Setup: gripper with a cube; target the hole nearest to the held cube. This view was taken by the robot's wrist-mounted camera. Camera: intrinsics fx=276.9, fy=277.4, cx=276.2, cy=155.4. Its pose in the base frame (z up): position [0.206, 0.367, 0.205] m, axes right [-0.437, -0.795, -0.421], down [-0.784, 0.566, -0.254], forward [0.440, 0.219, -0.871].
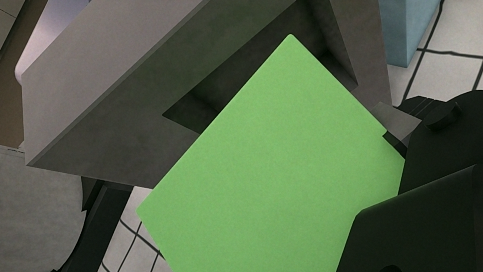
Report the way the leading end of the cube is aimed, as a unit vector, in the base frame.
[0.96, 0.12, 0.24]
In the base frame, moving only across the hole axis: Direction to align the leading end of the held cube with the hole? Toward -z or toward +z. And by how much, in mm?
15.7 mm -z
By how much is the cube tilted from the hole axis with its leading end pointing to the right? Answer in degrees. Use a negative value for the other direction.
-9.7
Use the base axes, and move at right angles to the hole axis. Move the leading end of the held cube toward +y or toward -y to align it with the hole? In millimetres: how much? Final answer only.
13.6 mm -y
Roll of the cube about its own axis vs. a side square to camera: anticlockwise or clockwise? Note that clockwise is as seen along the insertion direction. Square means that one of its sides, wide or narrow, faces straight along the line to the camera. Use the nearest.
Anticlockwise
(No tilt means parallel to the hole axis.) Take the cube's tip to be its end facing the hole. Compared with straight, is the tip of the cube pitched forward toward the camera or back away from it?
The tip is pitched forward toward the camera.
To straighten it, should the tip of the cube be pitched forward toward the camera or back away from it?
The tip should be pitched back away from the camera.
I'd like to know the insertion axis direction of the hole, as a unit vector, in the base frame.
[1.00, 0.00, 0.00]
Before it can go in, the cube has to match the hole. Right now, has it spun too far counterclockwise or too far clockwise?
counterclockwise
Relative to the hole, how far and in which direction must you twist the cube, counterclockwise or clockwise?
Twist it 7.4° clockwise.
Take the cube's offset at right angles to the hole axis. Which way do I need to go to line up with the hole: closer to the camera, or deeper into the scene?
Deeper into the scene.
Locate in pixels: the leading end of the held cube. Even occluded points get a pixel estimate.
(257, 138)
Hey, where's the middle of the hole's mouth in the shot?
(278, 97)
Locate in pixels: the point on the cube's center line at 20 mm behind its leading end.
(289, 177)
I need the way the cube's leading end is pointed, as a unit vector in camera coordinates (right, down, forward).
[-0.62, -0.75, 0.24]
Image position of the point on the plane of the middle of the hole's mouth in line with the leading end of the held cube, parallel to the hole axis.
(237, 101)
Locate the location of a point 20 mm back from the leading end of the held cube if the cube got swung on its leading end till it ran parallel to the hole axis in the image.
(279, 180)
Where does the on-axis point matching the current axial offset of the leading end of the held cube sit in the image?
(299, 131)
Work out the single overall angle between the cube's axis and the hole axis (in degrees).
15.5
